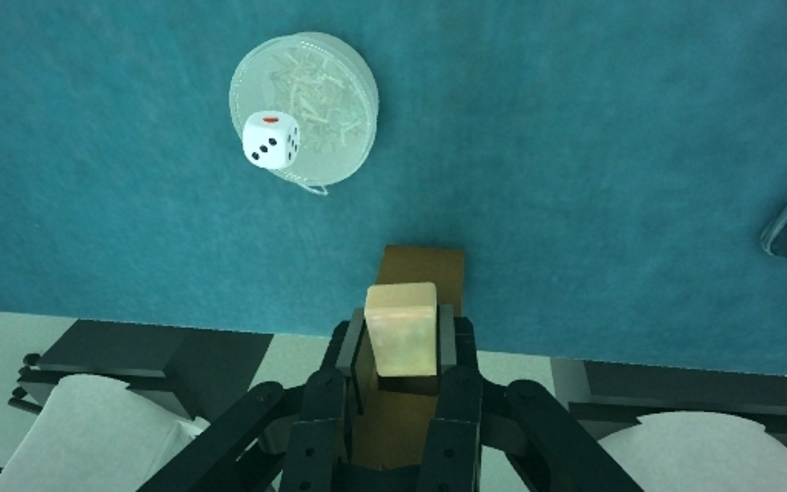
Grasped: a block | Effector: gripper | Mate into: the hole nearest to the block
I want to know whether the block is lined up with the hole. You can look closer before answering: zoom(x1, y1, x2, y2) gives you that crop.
zoom(300, 270, 480, 450)
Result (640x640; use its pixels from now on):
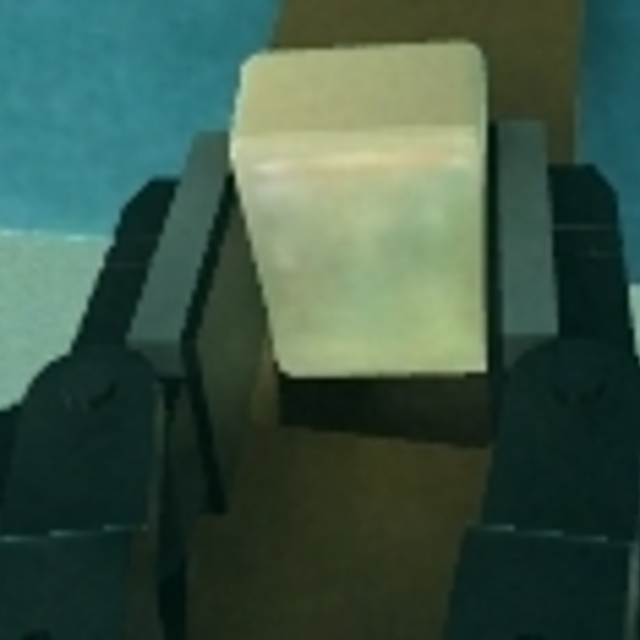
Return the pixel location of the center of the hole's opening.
x=376, y=376
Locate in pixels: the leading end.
x=389, y=332
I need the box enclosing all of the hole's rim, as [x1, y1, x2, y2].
[245, 307, 501, 451]
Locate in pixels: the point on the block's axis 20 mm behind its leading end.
x=372, y=227
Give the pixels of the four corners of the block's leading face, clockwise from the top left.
x=291, y=286, x=493, y=283, x=493, y=381, x=280, y=381
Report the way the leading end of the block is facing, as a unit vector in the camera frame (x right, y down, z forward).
[0.12, 0.76, 0.63]
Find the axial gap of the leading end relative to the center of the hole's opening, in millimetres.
2
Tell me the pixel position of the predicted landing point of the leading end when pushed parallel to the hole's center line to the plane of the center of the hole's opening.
x=389, y=344
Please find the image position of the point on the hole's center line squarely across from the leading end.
x=376, y=364
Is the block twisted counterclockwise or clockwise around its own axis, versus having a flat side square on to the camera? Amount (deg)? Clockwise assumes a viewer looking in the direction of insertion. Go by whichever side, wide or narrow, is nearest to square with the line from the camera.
10 degrees clockwise
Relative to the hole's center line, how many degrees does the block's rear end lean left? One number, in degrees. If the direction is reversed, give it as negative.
5
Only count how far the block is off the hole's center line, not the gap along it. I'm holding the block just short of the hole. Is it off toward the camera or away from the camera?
It's off away from the camera.
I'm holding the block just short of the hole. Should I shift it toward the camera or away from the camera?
I should shift it toward the camera.
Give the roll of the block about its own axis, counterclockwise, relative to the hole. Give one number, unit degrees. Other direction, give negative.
4
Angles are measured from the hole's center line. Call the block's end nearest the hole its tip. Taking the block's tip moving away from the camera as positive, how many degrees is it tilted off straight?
2°
